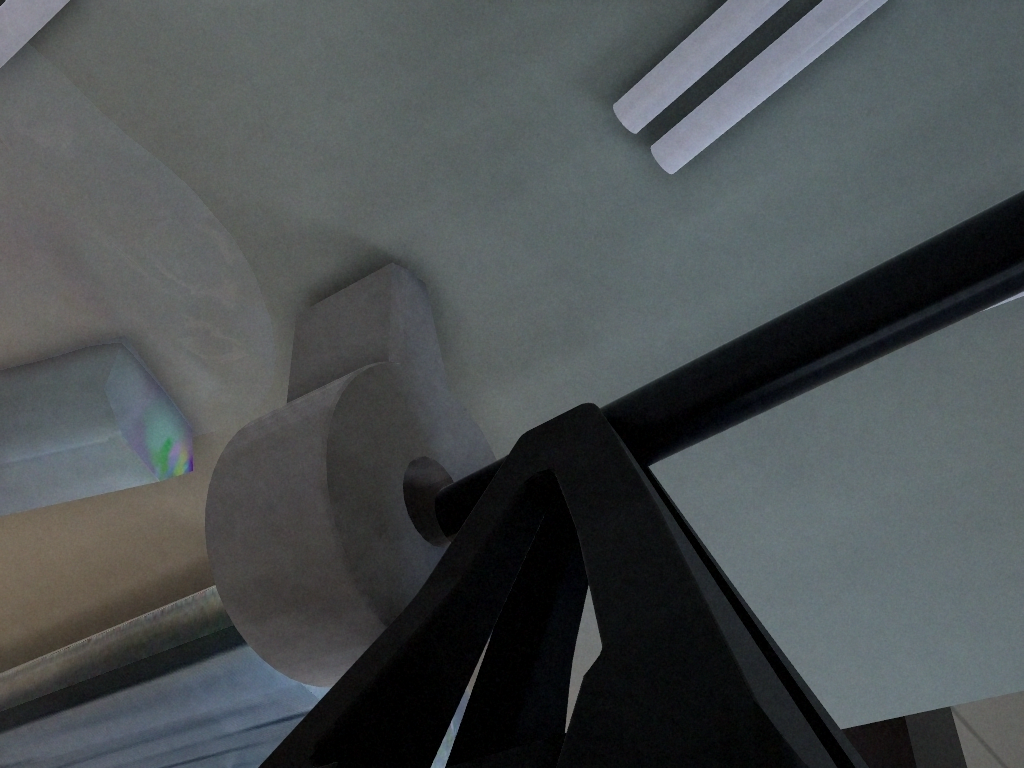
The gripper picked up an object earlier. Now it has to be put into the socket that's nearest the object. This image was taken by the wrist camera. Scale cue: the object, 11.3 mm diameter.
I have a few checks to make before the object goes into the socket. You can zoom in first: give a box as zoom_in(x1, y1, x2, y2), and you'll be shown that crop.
zoom_in(380, 380, 720, 720)
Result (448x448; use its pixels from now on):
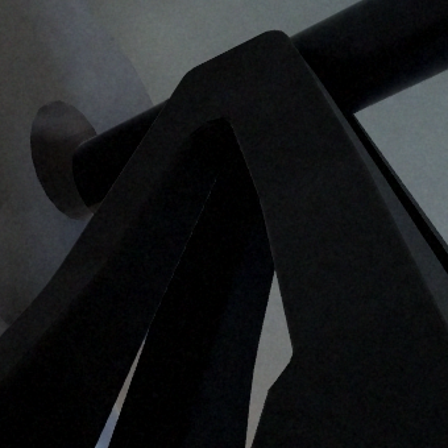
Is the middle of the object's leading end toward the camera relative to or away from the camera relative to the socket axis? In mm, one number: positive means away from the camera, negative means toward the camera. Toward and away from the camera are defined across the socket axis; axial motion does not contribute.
0.4
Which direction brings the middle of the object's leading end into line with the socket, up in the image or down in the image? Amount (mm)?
4.1 mm up
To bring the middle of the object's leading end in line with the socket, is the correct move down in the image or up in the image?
up
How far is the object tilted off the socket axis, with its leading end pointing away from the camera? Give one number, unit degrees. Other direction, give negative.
-1.4
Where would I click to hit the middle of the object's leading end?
(100, 182)
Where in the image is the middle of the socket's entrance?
(71, 159)
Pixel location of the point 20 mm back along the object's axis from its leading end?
(226, 121)
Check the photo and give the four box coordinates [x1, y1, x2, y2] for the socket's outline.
[30, 100, 108, 221]
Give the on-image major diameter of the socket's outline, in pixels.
125
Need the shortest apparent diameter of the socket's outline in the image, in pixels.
71
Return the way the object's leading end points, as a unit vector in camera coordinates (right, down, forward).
[-0.79, 0.44, 0.42]
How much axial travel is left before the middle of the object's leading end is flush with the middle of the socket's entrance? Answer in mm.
3.0 mm
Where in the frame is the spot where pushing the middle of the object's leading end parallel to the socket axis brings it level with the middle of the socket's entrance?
(82, 188)
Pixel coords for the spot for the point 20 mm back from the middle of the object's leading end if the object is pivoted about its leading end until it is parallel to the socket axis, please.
(231, 137)
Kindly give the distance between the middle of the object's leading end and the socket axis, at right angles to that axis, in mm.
4.1
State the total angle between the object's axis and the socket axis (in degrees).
6.2
